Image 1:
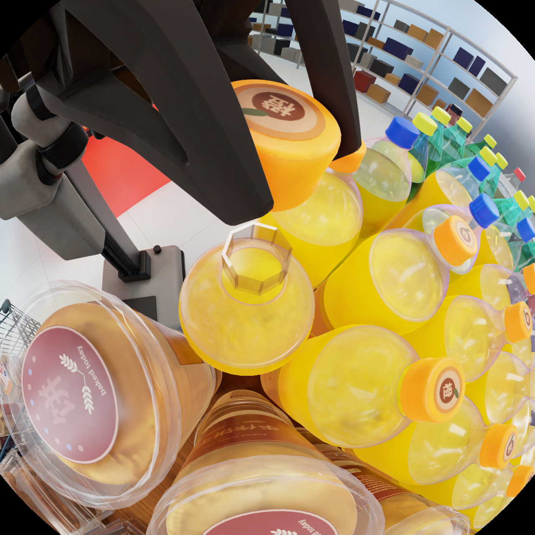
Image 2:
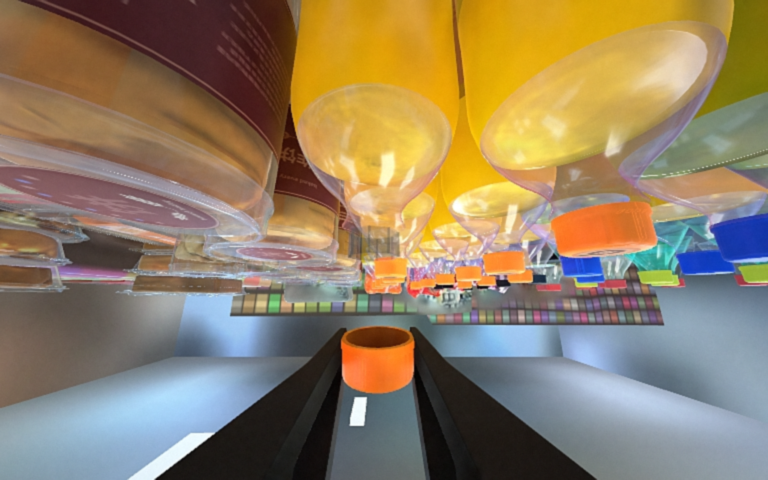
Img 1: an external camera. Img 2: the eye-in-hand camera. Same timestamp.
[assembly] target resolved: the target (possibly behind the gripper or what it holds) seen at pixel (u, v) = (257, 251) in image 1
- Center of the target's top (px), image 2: [373, 257]
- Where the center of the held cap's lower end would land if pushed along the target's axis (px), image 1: [249, 234]
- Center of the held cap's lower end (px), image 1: [259, 159]
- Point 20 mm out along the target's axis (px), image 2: [372, 298]
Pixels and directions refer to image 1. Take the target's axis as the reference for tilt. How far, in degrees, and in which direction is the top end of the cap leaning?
7° to the right
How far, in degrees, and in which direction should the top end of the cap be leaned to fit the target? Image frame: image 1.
7° to the left
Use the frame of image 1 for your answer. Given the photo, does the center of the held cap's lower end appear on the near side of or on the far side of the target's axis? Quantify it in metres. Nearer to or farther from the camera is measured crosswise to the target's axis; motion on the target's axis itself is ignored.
0.0066 m to the far side
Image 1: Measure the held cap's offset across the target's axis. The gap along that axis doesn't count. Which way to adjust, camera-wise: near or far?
Near.
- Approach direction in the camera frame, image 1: [-0.13, 0.40, 0.91]
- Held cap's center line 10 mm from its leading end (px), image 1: [269, 130]
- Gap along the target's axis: 0.0358 m
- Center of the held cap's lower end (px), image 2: [377, 336]
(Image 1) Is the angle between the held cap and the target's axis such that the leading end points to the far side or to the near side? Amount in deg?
4° to the far side
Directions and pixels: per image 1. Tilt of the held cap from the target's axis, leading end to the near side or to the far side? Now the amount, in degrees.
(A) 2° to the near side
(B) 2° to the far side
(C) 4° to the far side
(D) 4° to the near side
C
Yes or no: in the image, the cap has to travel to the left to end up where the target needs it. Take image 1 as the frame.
No
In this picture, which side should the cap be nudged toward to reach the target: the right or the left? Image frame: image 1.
It should be nudged toward the right.
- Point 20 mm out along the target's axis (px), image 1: [264, 218]
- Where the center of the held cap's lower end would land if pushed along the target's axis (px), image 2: [378, 254]
